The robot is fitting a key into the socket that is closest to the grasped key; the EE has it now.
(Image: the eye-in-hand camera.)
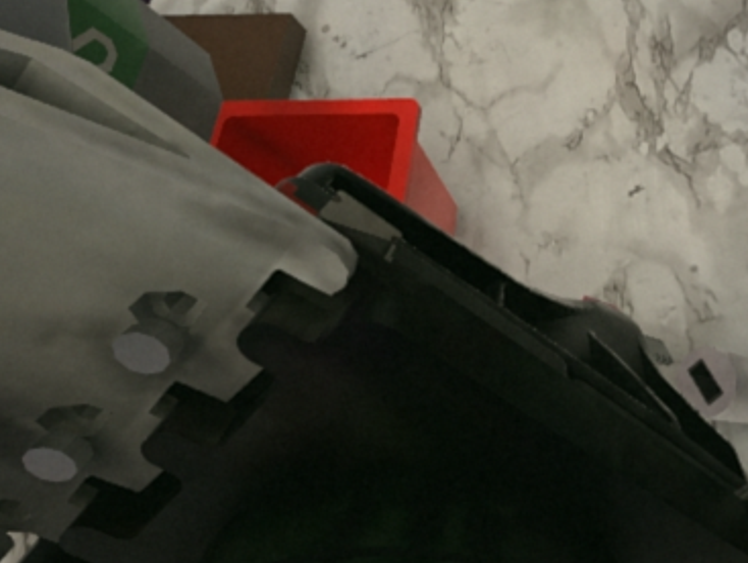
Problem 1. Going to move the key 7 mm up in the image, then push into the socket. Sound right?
Not yet. That move goes the wrong way. Shift the key 7 mm down in the image. Then push it straight in.
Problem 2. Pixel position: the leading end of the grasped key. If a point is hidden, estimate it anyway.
(669,354)
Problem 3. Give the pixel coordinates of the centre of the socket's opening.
(704,381)
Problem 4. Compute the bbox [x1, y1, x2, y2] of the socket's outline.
[689, 361, 720, 402]
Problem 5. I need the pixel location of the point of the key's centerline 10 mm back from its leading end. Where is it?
(654,350)
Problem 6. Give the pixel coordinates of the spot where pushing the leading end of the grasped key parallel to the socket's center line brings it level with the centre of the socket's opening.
(704,363)
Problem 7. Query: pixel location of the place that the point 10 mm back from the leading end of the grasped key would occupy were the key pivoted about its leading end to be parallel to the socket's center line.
(654,350)
